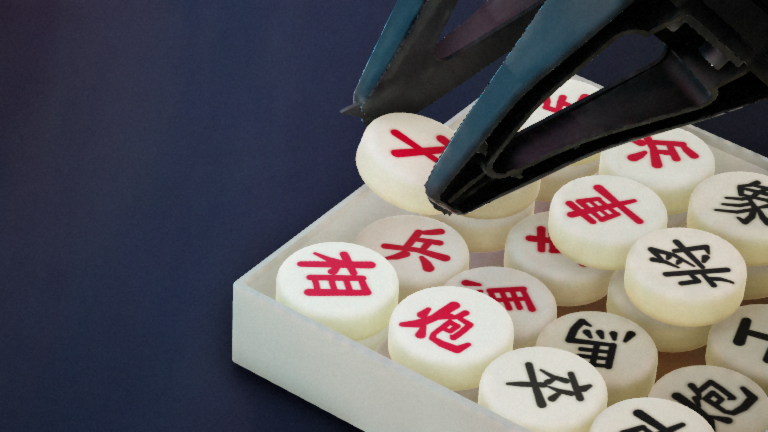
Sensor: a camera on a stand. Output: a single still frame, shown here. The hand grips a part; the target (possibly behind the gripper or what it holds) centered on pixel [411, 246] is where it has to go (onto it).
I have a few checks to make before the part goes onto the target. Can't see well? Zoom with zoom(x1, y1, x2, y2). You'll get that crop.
zoom(320, 80, 570, 330)
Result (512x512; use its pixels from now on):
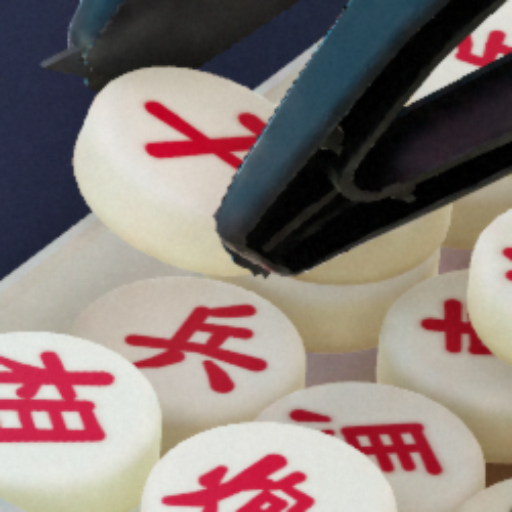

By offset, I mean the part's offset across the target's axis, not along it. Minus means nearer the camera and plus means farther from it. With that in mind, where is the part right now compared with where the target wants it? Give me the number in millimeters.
+2.3 mm

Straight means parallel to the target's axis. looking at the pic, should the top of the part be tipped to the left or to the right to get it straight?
left

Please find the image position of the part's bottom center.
(184, 202)

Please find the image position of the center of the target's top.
(186, 341)

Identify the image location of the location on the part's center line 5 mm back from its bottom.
(199, 167)

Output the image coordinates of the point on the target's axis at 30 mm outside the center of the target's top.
(200, 118)

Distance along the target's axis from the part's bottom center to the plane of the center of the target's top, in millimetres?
17.2 mm

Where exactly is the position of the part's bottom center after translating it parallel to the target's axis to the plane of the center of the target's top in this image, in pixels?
(176, 327)
